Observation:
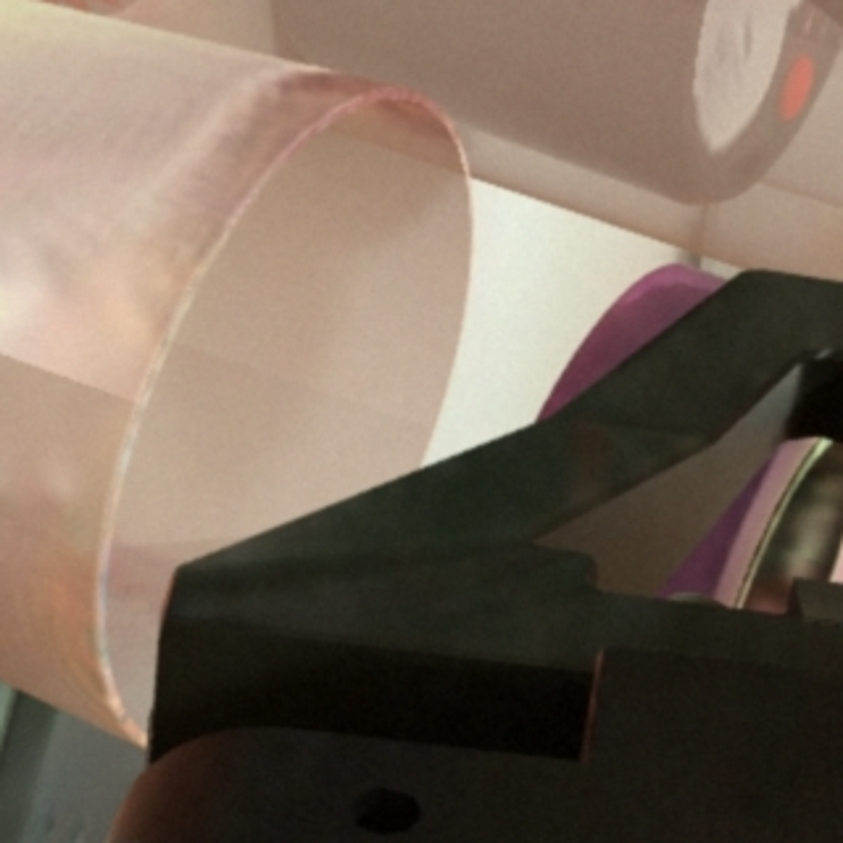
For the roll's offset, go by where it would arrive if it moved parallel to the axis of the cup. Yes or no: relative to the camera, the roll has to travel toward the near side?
Yes
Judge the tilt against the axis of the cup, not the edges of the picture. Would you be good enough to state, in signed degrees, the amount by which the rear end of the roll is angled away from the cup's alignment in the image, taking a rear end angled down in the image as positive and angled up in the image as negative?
+2°
